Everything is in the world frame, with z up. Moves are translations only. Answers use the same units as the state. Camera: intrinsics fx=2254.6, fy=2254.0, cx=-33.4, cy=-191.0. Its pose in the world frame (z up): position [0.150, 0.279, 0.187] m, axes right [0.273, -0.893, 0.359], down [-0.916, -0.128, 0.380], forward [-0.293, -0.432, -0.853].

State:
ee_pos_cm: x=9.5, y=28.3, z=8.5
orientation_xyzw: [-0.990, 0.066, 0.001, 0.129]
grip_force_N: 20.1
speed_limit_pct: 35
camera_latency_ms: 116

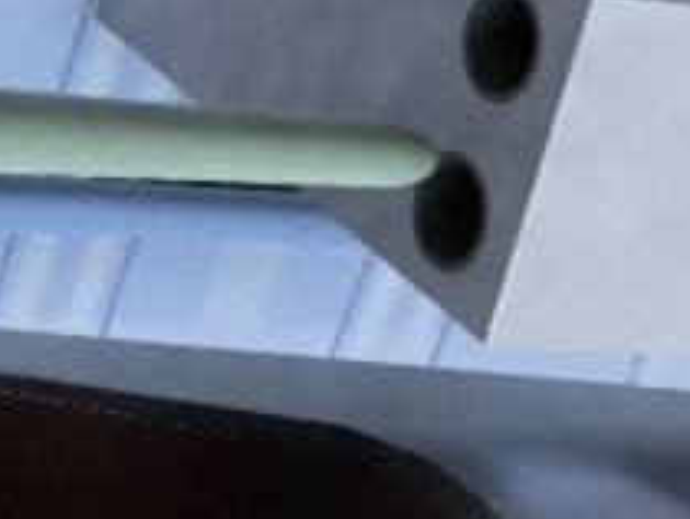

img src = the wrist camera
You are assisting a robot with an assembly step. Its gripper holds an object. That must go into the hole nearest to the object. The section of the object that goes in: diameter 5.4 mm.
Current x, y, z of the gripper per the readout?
x=9.5, y=28.3, z=8.5
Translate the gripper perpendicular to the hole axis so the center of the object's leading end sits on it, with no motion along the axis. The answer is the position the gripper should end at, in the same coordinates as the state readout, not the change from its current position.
x=9.1, y=28.3, z=8.7
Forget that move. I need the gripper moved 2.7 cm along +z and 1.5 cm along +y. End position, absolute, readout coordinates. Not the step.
x=9.5, y=29.8, z=11.2
